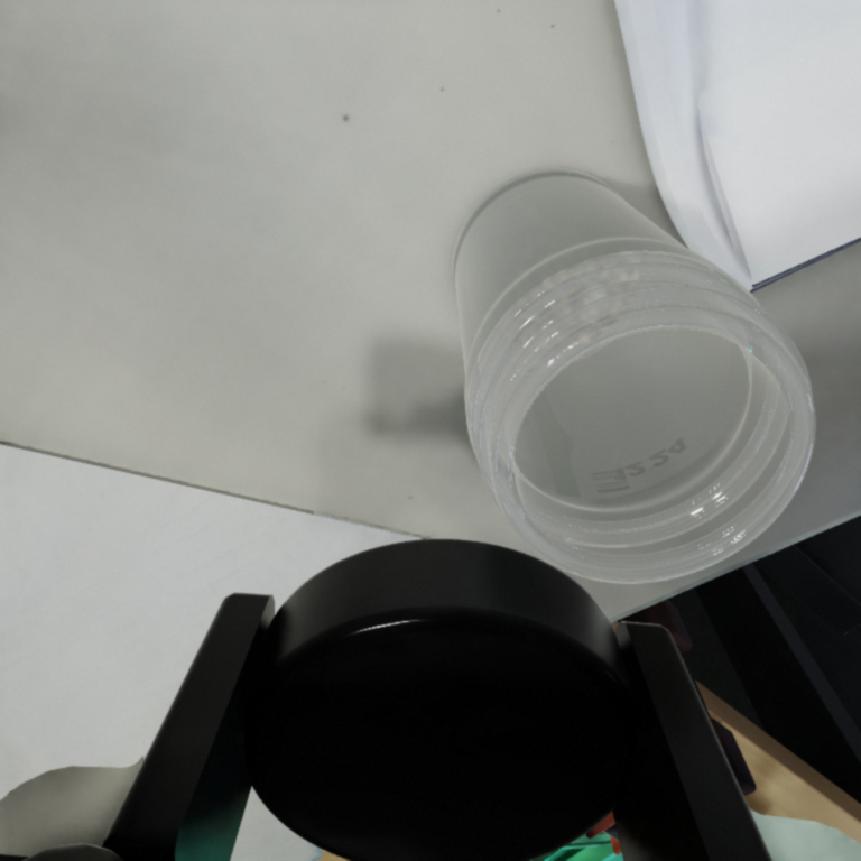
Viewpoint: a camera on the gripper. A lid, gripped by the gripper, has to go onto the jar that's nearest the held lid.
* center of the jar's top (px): [652, 462]
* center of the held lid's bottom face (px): [440, 680]
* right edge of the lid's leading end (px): [619, 649]
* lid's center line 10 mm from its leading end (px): [440, 743]
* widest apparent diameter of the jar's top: 336 px
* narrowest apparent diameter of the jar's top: 271 px
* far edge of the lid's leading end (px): [477, 789]
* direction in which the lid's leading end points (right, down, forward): [0.00, -0.49, 0.87]
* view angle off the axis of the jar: 35 deg
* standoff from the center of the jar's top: 11 mm
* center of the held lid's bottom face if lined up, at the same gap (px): [677, 507]
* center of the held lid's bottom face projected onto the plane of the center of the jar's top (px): [439, 626]
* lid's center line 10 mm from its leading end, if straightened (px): [441, 742]

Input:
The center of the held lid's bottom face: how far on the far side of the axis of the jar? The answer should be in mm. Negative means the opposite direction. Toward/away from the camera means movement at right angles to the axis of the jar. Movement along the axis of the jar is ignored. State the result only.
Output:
21

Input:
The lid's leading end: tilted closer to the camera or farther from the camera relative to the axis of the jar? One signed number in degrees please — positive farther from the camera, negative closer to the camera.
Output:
-1

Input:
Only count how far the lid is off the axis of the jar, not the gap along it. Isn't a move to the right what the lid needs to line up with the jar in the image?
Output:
Yes

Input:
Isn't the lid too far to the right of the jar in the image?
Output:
No
